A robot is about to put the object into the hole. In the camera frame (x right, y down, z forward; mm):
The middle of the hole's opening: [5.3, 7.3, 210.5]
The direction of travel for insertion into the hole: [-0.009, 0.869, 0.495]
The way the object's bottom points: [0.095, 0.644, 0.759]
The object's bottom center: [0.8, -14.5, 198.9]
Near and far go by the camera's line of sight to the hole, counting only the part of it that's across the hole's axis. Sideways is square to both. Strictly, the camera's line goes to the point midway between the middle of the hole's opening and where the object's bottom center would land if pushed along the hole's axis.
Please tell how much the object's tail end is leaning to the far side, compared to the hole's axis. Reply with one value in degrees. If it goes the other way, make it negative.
-20.2

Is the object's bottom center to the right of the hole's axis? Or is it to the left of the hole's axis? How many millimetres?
4.8 mm left

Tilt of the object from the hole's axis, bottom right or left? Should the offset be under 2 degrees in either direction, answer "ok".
Right

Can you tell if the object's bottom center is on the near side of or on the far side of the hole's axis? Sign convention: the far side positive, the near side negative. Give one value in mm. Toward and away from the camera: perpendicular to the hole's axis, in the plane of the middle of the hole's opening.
0.6
